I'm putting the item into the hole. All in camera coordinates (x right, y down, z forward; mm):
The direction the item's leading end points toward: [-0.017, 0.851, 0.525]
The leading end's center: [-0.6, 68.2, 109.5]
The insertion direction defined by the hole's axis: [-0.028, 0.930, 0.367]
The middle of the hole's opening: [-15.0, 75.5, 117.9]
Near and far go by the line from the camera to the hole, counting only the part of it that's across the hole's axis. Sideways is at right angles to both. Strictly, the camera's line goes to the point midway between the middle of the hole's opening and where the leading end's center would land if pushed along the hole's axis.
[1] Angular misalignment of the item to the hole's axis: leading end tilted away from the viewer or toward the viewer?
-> Away

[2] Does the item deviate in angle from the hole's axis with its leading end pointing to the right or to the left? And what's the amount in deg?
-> Right, 1 degree

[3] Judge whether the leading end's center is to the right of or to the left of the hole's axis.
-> Right

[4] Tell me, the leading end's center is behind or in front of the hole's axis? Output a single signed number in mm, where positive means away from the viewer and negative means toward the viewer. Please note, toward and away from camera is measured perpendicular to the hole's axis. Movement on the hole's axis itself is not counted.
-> -6.0
